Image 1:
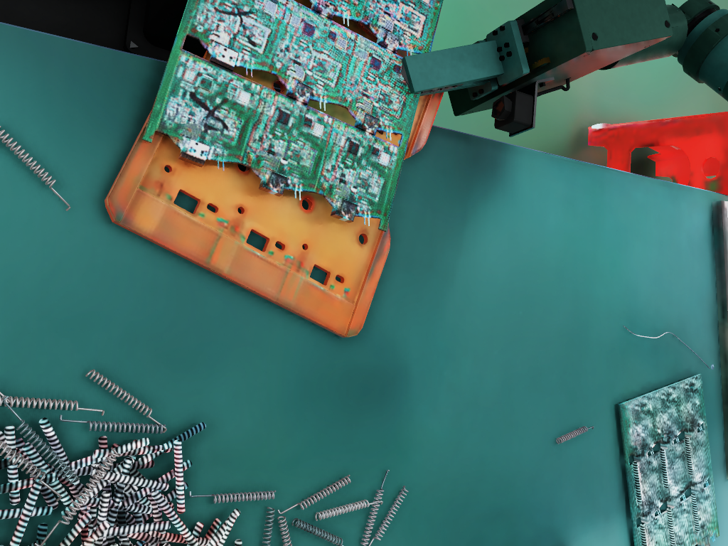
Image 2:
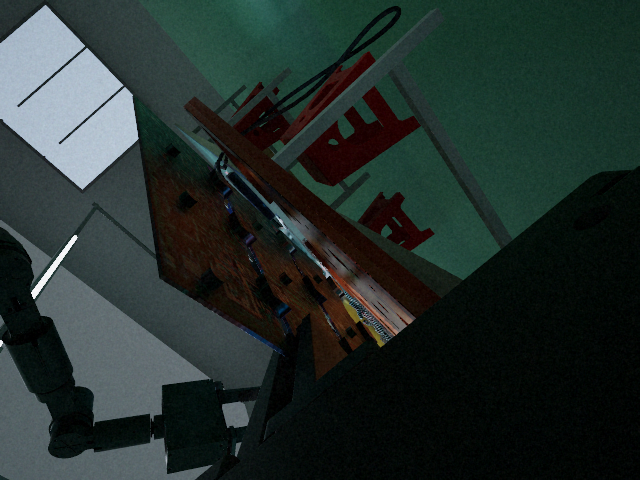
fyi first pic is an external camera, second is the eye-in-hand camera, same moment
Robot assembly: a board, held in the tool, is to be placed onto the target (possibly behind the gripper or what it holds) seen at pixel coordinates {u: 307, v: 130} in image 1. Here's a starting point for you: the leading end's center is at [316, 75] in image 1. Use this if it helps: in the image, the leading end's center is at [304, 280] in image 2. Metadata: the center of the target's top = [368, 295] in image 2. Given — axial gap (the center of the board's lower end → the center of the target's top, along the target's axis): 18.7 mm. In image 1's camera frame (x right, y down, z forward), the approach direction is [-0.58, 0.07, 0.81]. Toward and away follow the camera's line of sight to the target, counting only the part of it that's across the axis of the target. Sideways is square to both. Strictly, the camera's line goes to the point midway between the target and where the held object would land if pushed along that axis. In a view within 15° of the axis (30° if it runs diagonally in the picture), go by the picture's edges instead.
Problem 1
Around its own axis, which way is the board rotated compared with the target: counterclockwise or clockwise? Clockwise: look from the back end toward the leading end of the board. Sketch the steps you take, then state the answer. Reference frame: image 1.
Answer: Across its leading end, its midline runs from [219, 29] to [400, 116]
Matched to the target, that would run from [224, 16] to [396, 127]
So it's rolled about 8° counterclockwise
Answer: Counterclockwise
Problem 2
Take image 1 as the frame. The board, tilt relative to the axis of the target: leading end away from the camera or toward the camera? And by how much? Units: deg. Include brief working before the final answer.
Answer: If it were straight, the board would be seen about 37° from end-on
It's seen about 30° from end-on
Its back end leans 37 - 30 = 7° toward the camera, so its leading end points away from the camera
Answer: Away, 7 degrees
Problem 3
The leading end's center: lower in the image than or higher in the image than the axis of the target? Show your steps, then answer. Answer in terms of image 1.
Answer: Leading end at [316, 75], target at [307, 130]
Gap along the axis ≈ 18.7 mm
Pushed straight on, it lands at [301, 84]
Its miss has a component of 43.1 px up in the image
Scale that way ≈ 1.55 px/mm
Offset = 43.1 / 1.55 = 27.8 mm
Answer: Higher
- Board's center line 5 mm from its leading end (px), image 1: [319, 73]
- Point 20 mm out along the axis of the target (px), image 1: [323, 122]
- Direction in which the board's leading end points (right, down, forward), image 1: [-0.45, 0.05, 0.89]
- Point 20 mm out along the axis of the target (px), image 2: [341, 322]
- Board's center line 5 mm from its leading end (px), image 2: [297, 287]
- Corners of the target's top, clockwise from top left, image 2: [202, 120], [441, 331], [511, 448], [346, 285]
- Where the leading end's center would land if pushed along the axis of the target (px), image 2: [330, 255]
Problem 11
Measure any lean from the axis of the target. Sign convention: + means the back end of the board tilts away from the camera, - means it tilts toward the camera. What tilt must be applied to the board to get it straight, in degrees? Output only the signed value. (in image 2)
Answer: -8
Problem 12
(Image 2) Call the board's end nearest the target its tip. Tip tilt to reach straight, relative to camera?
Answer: 8° away from the camera.
